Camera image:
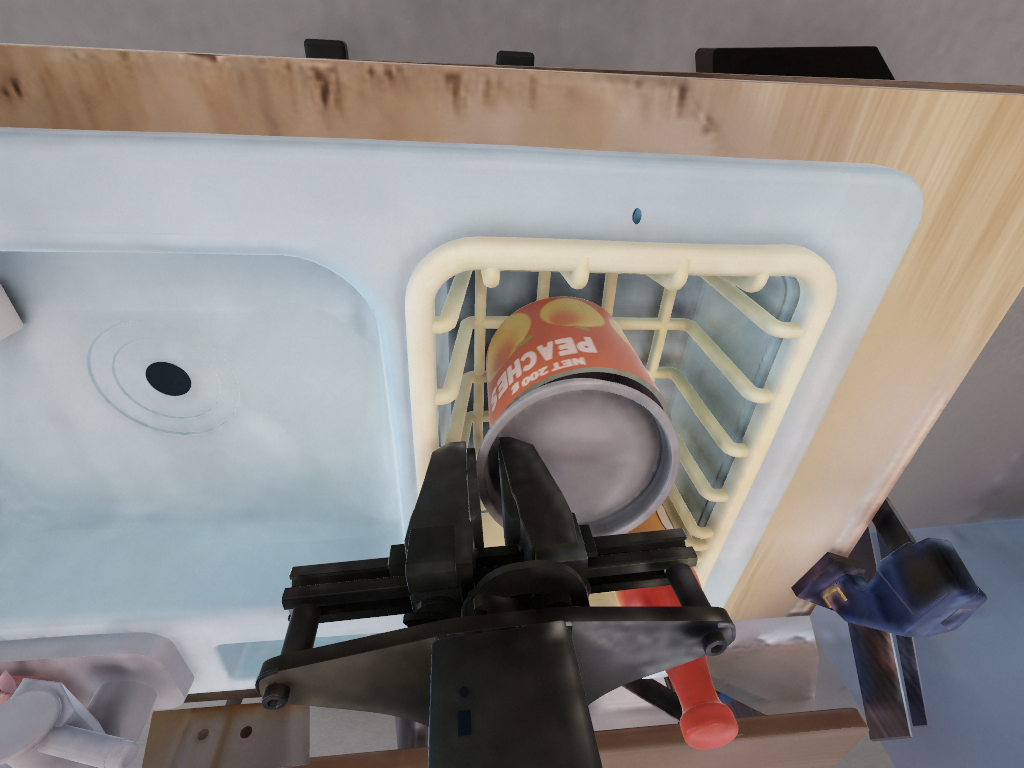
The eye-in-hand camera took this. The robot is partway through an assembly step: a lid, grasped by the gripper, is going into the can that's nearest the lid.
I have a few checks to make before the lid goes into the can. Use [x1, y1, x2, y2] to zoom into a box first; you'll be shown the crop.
[390, 220, 760, 590]
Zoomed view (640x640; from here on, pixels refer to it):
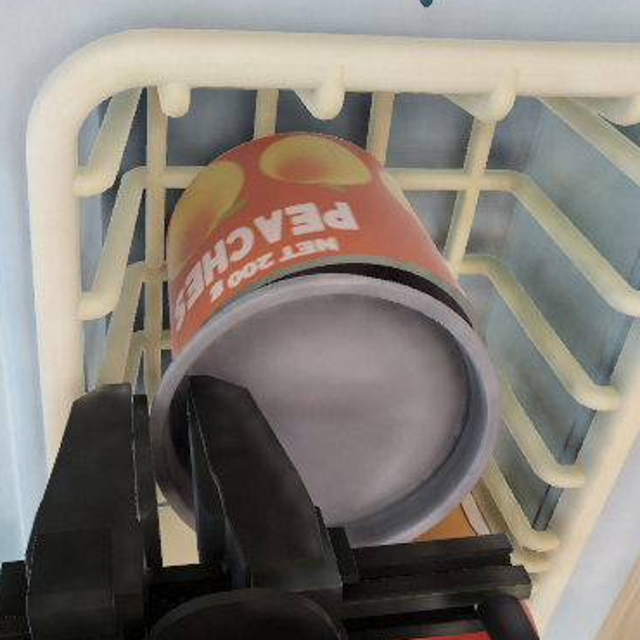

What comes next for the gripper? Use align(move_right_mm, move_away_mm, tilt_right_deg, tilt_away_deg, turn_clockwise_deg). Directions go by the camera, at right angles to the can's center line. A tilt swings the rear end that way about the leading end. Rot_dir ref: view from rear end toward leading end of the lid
align(3.9, 2.8, -1, 7, 0)

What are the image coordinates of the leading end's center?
(318,409)

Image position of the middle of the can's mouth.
(332,387)

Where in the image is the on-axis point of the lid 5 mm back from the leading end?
(322,425)

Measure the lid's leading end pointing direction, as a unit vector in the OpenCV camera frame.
[-0.07, -0.47, 0.88]

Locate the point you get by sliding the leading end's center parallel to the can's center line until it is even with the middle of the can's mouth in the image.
(310,383)
